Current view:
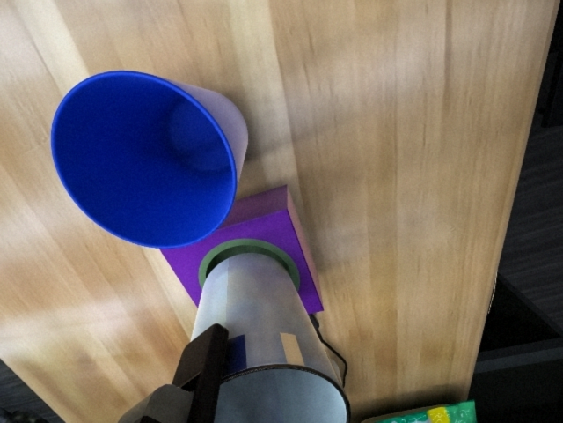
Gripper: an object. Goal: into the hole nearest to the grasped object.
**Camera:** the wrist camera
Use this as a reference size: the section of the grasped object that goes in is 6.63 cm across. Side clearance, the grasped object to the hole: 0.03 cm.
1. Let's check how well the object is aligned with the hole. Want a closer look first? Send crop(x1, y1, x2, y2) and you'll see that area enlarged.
crop(120, 133, 410, 423)
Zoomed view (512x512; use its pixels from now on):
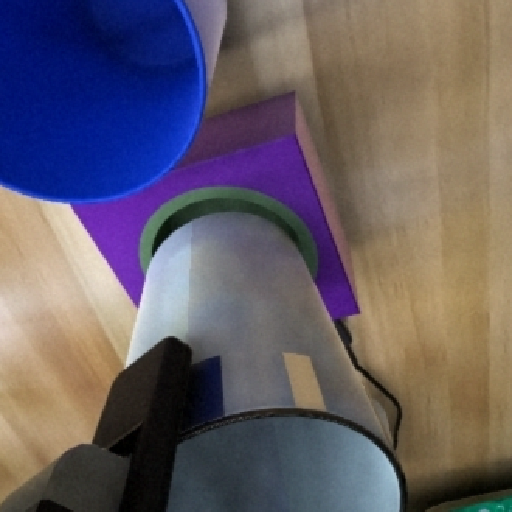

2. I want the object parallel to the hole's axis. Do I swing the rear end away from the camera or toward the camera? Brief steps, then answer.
Leading end at x=226, y=278
50 mm back along its center line: x=236, y=369
If it were straight, that would be at x=206, y=390
The difference has a component of 20.7 px toward the camera
At about 2.07 px/mm, that's 20.7 / 2.07 = 10.0 mm
Its rear end leans asin(10.0 / 50) = 12° that way, so its leading end points away from the camera
Answer: away

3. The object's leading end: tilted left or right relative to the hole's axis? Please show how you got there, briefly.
Leading end at x=226, y=278
50 mm back along its center line: x=236, y=369
If it were straight, that would be at x=206, y=390
The difference has a component of 25.9 px right
At about 3.14 px/mm, that's 25.9 / 3.14 = 8.2 mm
Its rear end leans asin(8.2 / 50) = 9° that way, so its leading end points left
Answer: left

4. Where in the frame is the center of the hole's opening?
x=228, y=262

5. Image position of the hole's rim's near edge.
x=240, y=199

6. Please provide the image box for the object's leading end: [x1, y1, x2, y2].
[149, 210, 299, 341]

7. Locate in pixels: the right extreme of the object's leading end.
x=298, y=283

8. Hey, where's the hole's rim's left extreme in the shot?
x=151, y=249

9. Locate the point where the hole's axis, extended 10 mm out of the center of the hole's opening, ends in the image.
x=225, y=278

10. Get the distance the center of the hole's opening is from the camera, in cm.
20.7 cm

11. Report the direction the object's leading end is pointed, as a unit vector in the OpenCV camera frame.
[-0.18, -0.28, 0.94]

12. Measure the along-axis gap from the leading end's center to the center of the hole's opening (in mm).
9.0 mm

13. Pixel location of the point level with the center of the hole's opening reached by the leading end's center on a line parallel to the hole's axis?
x=229, y=263
